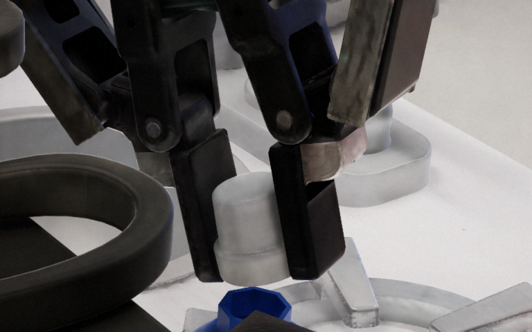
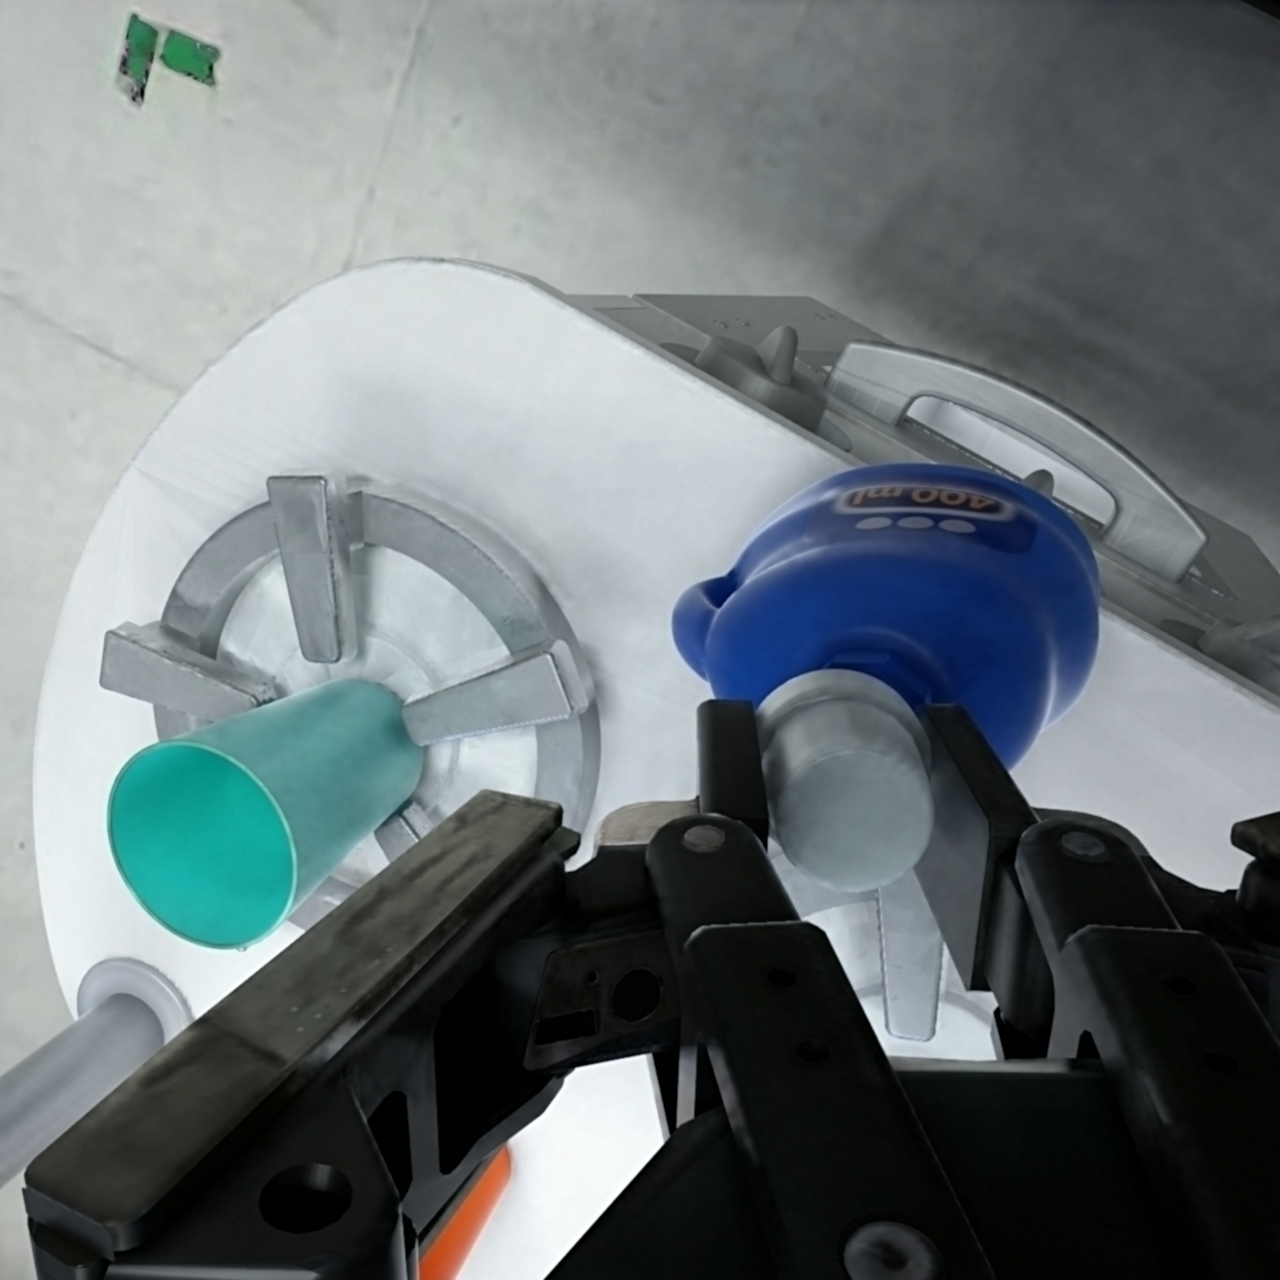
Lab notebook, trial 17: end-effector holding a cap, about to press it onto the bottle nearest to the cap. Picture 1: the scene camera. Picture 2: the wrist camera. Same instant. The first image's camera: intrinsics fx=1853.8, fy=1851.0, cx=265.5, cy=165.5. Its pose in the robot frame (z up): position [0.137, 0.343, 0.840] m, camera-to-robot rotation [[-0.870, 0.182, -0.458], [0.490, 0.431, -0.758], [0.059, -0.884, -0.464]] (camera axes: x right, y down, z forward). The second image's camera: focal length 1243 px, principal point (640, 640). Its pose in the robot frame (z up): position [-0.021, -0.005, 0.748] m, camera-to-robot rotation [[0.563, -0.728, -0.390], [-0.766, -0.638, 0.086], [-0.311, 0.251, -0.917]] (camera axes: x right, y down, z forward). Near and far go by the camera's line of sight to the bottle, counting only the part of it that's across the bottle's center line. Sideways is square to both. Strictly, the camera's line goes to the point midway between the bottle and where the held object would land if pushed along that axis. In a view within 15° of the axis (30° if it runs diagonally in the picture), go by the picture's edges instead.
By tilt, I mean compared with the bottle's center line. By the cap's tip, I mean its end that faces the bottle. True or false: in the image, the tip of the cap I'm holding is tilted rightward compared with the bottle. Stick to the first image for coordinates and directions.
True

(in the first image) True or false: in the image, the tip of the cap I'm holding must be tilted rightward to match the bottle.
False

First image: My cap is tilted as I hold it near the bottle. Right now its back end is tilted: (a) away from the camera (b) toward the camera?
a

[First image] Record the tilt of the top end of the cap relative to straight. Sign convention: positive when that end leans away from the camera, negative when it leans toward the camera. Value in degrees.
5°

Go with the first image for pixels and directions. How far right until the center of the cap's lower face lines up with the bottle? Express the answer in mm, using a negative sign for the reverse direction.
-2

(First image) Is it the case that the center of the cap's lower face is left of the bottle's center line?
no

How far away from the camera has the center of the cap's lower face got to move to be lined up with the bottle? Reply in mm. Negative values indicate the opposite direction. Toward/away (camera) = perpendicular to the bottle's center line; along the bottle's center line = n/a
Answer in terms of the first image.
0

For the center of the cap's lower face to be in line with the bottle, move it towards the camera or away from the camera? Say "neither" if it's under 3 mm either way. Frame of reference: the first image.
neither

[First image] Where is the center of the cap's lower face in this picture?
(265, 265)

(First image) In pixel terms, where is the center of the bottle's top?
(254, 305)

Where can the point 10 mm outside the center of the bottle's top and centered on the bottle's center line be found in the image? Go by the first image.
(257, 273)

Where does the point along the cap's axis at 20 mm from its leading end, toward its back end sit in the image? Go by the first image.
(250, 198)

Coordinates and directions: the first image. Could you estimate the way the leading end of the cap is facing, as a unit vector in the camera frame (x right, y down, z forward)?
[0.21, 0.90, 0.37]

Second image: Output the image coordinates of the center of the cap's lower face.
(831, 755)

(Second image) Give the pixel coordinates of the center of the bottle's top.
(861, 723)

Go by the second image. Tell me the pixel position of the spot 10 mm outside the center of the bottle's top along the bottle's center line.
(850, 746)

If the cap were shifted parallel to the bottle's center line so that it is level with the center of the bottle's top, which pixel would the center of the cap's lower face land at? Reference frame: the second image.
(846, 726)

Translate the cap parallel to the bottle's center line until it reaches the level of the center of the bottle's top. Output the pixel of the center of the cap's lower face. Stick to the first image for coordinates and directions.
(263, 306)
